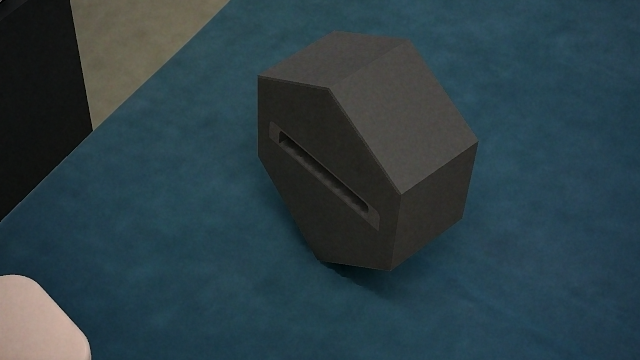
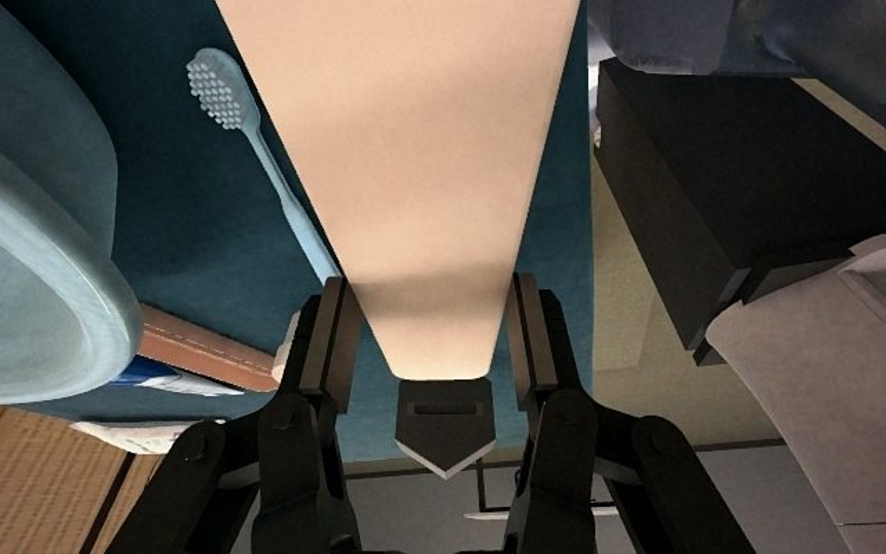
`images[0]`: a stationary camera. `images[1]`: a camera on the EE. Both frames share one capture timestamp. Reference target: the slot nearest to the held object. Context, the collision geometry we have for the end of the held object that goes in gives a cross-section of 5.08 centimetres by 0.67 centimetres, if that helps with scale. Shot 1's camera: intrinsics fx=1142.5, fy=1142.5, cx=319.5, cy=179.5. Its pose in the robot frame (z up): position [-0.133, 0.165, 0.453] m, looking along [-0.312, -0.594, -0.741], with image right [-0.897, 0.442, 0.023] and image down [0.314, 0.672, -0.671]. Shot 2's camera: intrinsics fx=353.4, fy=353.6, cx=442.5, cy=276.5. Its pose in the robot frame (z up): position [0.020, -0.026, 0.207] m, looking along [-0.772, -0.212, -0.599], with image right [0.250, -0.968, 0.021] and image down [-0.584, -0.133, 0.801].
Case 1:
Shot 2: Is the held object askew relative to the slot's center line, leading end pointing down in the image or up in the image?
up

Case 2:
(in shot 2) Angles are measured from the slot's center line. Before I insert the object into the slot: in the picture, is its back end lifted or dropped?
Dropped
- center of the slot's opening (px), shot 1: [322, 173]
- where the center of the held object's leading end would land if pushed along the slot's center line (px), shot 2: [445, 429]
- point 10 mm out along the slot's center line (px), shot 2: [444, 405]

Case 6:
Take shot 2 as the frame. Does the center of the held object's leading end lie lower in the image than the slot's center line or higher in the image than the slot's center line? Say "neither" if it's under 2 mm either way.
lower

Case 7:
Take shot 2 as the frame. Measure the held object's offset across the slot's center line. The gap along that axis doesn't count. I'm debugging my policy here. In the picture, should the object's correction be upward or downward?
Upward
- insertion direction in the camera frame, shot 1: [0.74, -0.49, 0.46]
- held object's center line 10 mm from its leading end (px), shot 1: [36, 327]
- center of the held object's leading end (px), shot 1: [62, 312]
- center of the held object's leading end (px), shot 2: [441, 374]
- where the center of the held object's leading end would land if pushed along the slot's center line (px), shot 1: [323, 144]
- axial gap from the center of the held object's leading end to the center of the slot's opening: 120.2 mm
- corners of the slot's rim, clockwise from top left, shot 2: [414, 403], [476, 403], [476, 414], [413, 414]
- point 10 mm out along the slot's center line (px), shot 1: [303, 185]
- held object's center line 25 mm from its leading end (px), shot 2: [439, 358]
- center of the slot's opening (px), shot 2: [445, 409]
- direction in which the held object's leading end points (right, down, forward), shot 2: [0.03, 0.54, 0.84]
